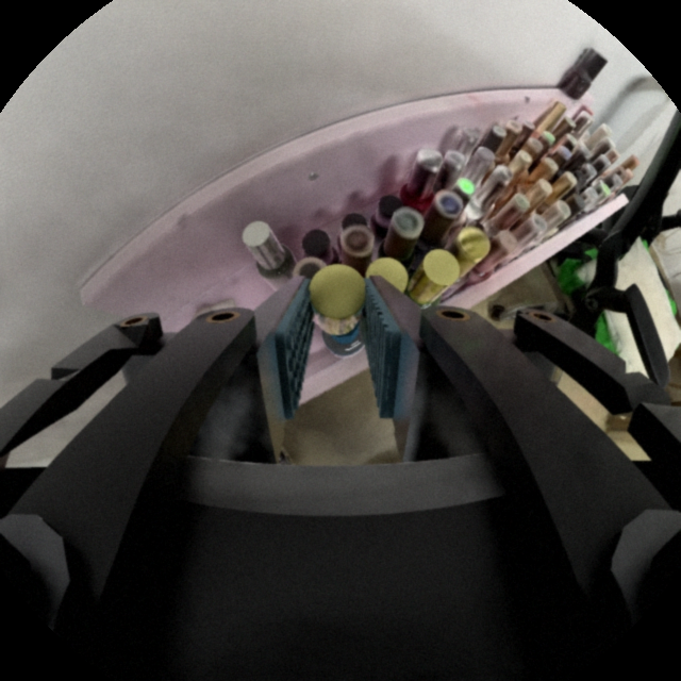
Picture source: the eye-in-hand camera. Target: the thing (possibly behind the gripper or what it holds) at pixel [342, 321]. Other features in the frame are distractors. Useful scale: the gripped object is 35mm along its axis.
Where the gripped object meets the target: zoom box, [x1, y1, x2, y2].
[270, 280, 380, 390]
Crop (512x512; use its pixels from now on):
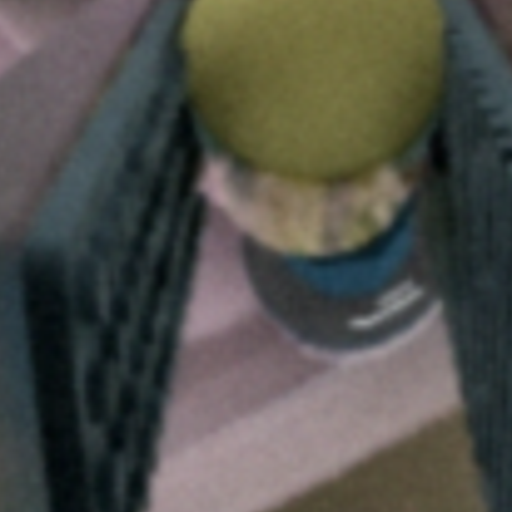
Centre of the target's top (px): (338, 190)
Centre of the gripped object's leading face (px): (313, 154)
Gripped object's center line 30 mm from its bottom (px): (315, 68)
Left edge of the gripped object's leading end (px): (209, 154)
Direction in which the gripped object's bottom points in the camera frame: [-0.02, 0.14, 0.99]
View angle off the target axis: 11°
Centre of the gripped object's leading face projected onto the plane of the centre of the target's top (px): (314, 158)
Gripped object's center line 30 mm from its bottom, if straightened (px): (294, 76)
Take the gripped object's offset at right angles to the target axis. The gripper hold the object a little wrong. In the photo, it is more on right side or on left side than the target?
Left side
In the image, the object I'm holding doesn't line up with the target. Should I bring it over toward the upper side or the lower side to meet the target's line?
lower
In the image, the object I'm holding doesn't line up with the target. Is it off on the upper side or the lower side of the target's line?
upper
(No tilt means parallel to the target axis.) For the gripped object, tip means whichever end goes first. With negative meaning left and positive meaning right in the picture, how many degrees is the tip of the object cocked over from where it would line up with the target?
-3°
